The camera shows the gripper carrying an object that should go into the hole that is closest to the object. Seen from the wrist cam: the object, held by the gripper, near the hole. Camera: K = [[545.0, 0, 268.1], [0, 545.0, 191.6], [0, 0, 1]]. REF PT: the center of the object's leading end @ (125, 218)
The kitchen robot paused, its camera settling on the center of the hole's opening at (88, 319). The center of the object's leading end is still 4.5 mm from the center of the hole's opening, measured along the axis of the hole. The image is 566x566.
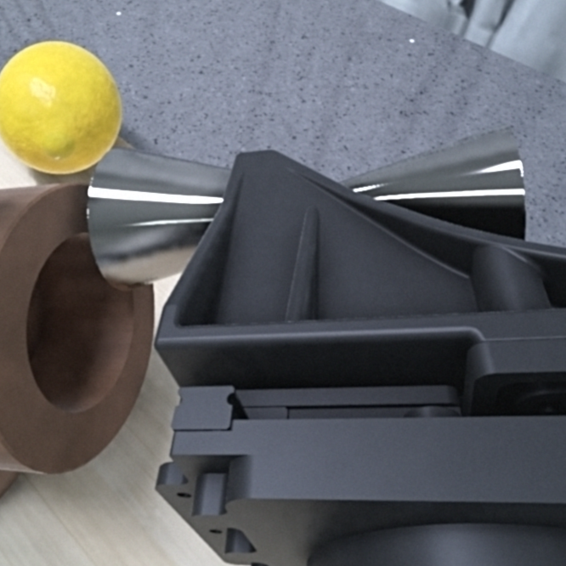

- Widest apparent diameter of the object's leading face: 144 px
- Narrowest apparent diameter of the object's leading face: 70 px
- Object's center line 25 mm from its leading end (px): (199, 213)
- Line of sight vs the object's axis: 62.3 deg
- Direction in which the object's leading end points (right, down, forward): [-0.97, 0.07, 0.22]
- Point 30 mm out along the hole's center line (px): (181, 319)
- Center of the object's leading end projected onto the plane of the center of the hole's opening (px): (112, 219)
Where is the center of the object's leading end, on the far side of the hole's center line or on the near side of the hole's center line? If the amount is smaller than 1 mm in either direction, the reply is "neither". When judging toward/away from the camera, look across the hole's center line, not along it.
Far side
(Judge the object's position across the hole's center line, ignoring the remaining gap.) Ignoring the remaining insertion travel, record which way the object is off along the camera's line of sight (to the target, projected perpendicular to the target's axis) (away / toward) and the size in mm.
Away, 12.6 mm
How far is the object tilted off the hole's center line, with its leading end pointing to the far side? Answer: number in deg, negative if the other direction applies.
-4.0
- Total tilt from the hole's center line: 4.0 deg
